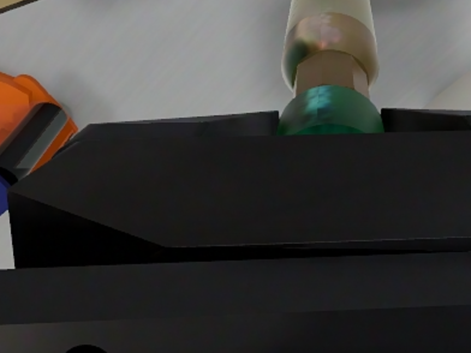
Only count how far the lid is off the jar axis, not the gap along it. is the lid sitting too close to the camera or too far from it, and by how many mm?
too close to the camera, 3.6 mm
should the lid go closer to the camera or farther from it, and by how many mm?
farther from the camera, 3.6 mm
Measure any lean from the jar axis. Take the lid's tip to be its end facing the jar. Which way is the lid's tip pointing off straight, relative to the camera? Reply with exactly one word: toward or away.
away
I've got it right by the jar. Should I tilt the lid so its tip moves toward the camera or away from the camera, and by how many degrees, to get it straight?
Tip toward the camera, 10°
